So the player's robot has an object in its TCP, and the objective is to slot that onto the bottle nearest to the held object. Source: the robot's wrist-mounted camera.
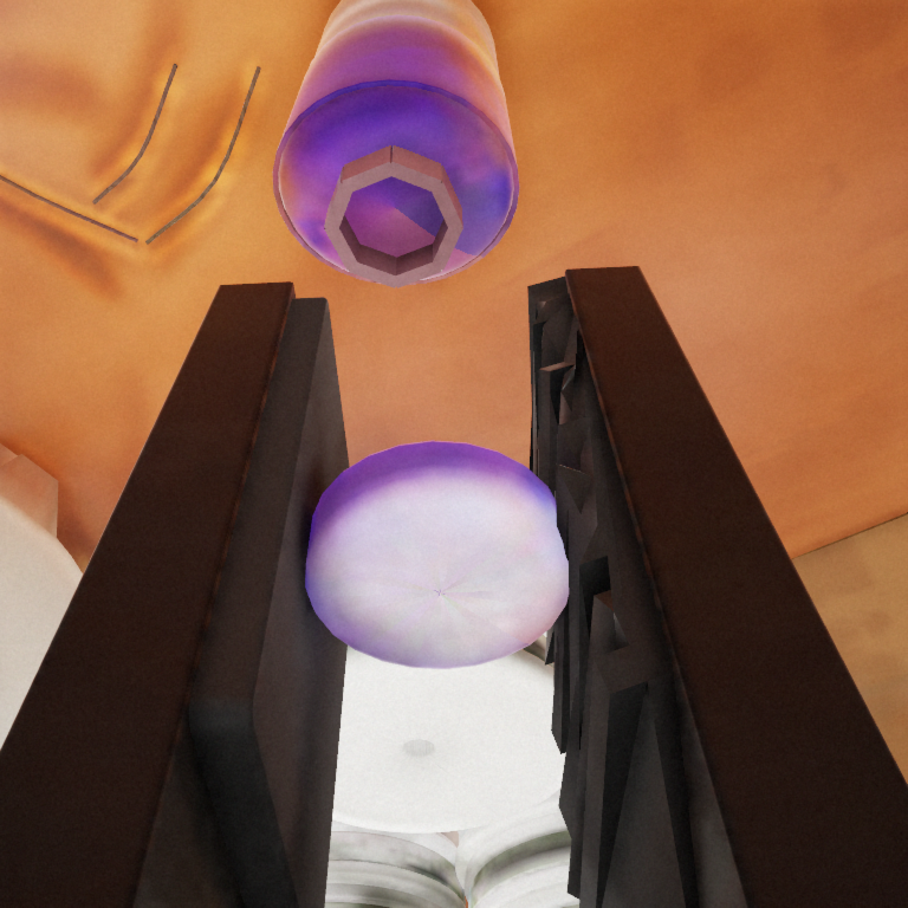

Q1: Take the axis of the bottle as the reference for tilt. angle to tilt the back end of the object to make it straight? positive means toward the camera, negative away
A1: -6°

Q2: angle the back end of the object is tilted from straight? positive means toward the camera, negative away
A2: +6°

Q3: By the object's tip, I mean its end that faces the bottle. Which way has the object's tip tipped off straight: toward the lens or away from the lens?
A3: Away from the lens, by 6°.

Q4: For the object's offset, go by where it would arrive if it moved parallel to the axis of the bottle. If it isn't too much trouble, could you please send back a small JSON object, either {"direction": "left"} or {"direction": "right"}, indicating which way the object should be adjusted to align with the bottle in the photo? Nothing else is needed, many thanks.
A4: {"direction": "left"}

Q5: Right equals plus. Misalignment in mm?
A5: 4.6 mm

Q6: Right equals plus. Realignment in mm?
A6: -4.6 mm

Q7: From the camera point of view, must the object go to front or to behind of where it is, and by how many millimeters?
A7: To front, 4.2 mm

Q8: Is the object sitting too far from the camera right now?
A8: Yes
